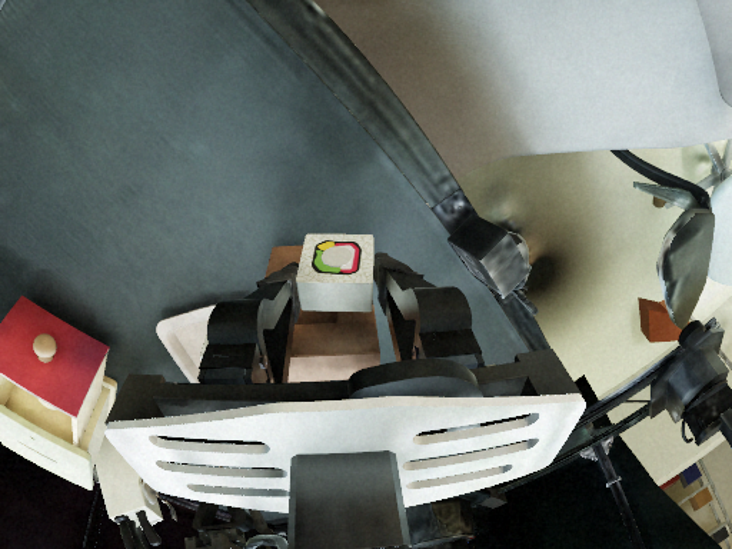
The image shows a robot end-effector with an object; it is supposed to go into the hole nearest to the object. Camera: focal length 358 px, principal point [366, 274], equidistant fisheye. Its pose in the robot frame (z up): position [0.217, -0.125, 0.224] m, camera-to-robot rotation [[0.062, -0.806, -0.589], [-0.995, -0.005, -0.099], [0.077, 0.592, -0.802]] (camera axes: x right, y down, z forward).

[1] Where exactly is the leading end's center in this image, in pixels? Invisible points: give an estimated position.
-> [338, 286]
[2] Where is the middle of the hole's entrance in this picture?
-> [305, 301]
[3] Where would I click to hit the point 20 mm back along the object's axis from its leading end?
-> [336, 258]
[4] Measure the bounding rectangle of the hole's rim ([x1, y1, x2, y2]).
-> [268, 280, 338, 325]
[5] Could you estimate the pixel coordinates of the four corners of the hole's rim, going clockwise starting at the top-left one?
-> [277, 282], [337, 280], [338, 322], [268, 325]
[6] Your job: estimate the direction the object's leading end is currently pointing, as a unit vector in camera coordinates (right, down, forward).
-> [-0.01, 0.72, 0.70]
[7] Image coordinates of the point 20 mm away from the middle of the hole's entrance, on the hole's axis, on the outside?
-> [301, 273]
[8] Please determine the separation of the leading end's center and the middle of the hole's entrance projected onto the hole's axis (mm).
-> 13.9 mm
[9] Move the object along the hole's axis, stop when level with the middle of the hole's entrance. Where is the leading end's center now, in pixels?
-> [339, 305]
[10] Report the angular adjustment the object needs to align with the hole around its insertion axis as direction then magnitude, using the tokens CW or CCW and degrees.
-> CCW 5
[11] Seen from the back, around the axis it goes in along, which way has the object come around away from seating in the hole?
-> Clockwise
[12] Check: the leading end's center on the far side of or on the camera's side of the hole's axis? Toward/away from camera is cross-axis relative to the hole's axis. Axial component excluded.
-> camera's side
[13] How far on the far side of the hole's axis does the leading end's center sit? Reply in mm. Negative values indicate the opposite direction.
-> -6.4
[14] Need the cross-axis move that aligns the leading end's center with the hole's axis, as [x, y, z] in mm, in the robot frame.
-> [-1.3, 20.4, -4.7]
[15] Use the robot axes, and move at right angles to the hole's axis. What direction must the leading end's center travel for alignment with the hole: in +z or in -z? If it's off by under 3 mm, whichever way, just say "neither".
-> -z
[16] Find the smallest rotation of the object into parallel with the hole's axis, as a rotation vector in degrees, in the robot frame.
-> [-1, 8, 0]
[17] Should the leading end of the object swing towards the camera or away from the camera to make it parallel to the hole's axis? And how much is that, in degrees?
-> towards, 8 degrees
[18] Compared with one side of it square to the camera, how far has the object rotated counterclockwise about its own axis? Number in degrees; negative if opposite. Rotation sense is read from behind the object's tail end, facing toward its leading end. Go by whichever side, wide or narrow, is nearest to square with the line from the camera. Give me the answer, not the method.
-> -7
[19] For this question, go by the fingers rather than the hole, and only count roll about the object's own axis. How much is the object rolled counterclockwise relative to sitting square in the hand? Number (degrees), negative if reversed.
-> -6
